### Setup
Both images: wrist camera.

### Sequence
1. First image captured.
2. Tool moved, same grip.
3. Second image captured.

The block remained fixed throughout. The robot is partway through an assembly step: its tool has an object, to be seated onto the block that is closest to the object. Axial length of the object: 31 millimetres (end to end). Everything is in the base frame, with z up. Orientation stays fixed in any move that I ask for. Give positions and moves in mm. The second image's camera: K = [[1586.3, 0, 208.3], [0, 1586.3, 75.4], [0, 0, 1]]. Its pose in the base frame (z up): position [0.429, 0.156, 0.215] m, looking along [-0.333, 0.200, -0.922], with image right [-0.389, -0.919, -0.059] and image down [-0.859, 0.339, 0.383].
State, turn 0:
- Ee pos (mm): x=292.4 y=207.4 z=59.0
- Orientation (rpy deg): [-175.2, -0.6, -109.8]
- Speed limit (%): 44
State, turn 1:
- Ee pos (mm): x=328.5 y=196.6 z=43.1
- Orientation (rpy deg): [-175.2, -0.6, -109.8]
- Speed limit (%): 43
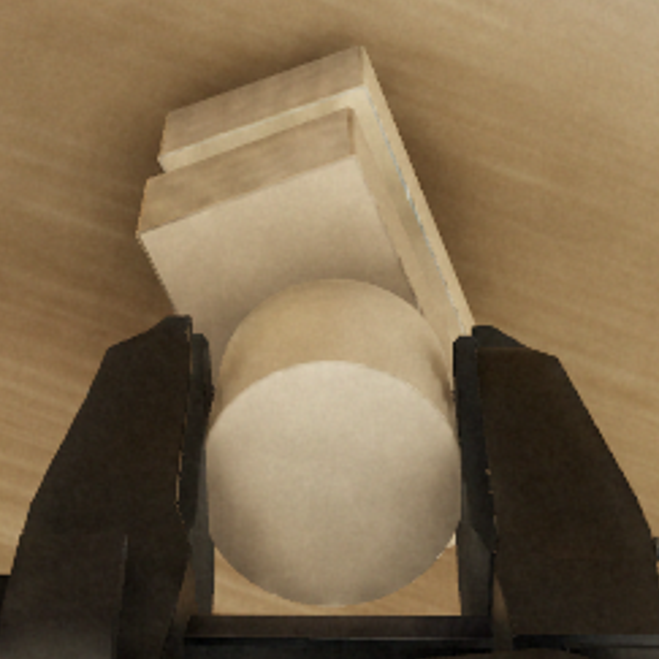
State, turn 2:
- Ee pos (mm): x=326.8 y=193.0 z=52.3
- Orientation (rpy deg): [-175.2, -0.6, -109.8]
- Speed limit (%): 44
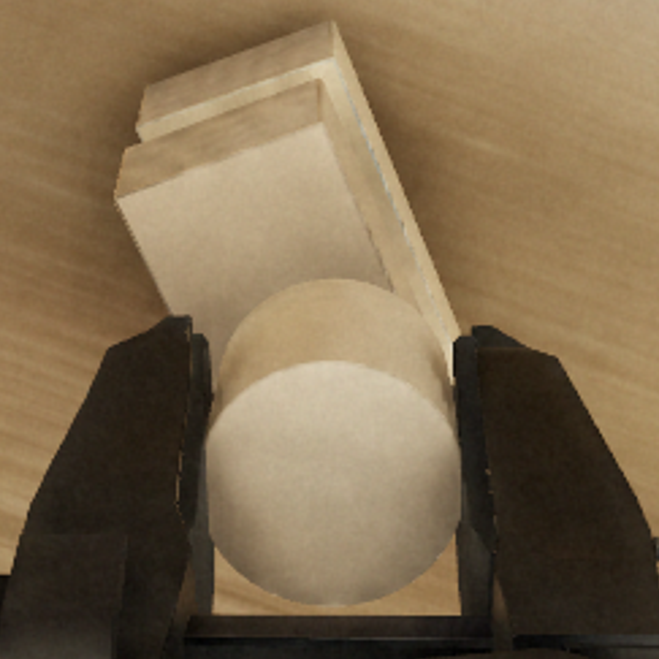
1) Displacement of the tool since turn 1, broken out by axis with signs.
x=-1.7 y=-3.6 z=9.2
